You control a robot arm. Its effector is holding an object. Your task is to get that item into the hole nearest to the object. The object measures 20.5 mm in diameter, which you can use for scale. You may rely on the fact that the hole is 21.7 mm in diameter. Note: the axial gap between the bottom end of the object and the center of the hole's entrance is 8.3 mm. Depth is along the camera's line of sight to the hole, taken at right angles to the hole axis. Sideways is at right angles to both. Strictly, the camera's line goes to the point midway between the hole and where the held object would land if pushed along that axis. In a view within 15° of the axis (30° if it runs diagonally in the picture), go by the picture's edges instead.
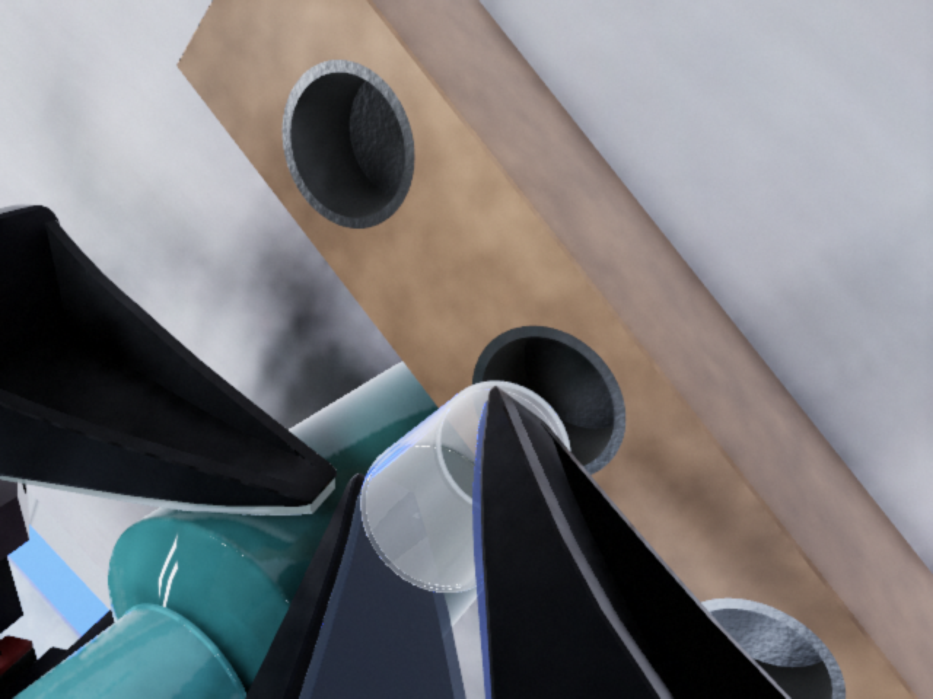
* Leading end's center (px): (501, 449)
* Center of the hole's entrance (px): (545, 405)
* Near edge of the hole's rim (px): (590, 362)
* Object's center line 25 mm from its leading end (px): (430, 519)
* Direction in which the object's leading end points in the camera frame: [0.37, -0.22, 0.90]
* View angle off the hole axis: 35°
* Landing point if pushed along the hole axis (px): (526, 425)
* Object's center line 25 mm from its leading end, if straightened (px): (405, 540)
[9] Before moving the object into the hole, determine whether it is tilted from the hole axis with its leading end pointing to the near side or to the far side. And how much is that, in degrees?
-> Far side, 12°
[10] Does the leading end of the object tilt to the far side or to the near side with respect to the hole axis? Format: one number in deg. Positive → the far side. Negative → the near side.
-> +12
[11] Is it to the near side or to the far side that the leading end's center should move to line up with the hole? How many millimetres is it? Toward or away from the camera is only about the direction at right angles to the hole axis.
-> Near side, 5.1 mm
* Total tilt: 12°
